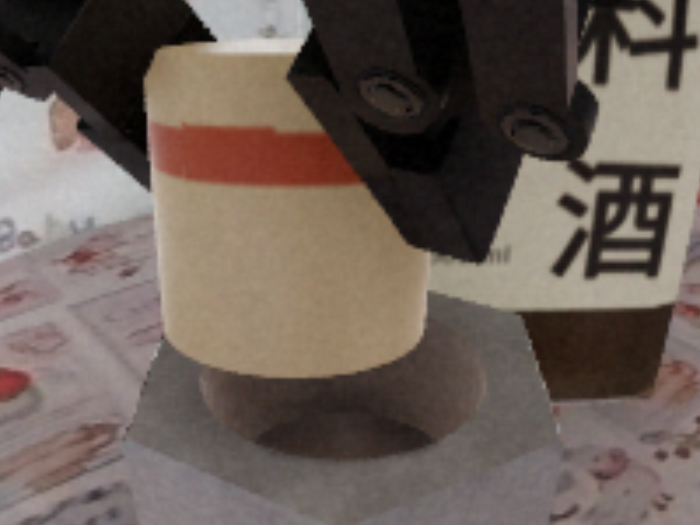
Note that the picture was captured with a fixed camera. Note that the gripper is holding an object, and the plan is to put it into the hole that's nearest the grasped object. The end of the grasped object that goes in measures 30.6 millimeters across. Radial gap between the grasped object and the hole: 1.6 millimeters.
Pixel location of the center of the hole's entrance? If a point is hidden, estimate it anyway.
[343, 369]
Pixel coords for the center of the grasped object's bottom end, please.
[293, 319]
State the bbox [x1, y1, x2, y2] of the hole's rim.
[201, 301, 486, 460]
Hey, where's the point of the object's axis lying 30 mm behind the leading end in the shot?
[290, 55]
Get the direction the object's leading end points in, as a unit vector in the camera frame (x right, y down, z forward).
[0.03, 0.88, 0.47]
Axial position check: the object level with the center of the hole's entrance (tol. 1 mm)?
no
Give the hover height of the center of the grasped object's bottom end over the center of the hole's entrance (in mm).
6.3 mm
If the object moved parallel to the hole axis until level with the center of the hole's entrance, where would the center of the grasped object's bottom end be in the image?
[296, 365]
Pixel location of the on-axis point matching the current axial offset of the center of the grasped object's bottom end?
[342, 323]
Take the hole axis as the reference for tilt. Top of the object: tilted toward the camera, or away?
Away
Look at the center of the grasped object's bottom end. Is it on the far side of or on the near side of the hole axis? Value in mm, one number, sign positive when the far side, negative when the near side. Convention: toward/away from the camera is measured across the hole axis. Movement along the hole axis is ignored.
1.1
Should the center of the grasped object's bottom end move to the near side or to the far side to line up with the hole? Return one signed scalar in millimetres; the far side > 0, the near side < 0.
-1.1
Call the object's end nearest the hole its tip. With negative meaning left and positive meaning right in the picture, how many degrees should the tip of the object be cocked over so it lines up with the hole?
2°
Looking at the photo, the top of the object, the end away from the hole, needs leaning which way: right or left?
left
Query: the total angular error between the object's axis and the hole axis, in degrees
7 degrees
